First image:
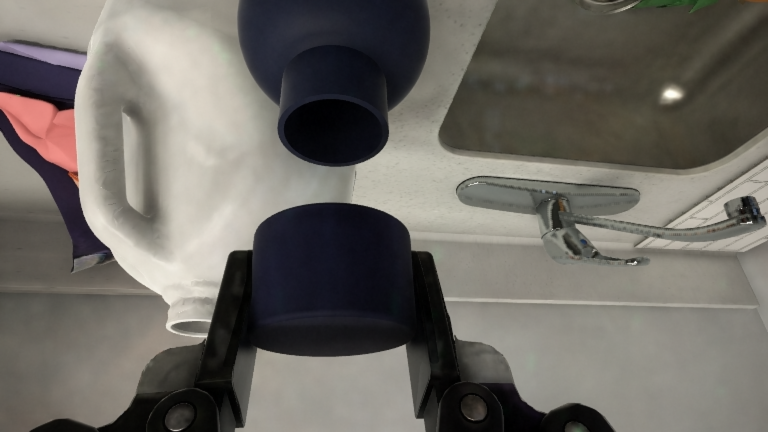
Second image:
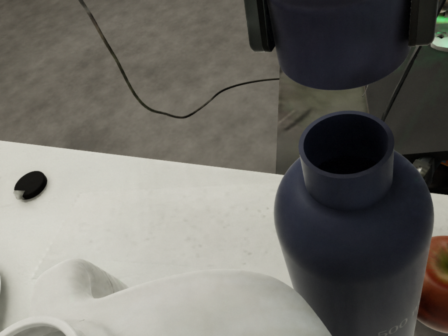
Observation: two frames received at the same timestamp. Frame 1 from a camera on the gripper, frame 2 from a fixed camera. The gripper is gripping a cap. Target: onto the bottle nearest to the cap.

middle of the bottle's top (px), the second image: (344, 142)
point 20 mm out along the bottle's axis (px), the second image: (342, 104)
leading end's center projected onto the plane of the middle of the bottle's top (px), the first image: (335, 126)
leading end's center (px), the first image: (333, 239)
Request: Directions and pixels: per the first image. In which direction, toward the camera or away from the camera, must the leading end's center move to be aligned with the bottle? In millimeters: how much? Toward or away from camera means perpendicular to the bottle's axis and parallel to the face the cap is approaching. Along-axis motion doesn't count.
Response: 4.1 mm away
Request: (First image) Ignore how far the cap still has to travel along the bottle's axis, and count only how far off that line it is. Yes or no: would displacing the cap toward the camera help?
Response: No
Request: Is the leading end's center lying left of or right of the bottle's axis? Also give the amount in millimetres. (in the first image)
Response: 0.5 mm right
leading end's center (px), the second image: (341, 49)
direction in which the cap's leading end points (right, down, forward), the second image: [0.25, 0.63, 0.73]
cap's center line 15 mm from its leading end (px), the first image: (333, 291)
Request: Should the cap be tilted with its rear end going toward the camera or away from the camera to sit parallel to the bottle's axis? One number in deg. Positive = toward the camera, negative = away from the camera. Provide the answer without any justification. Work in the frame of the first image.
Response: 0
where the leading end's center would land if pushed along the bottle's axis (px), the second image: (347, 135)
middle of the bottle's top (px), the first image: (333, 134)
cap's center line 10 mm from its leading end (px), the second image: (340, 22)
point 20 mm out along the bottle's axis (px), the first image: (332, 184)
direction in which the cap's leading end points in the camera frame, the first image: [-0.05, -0.87, 0.48]
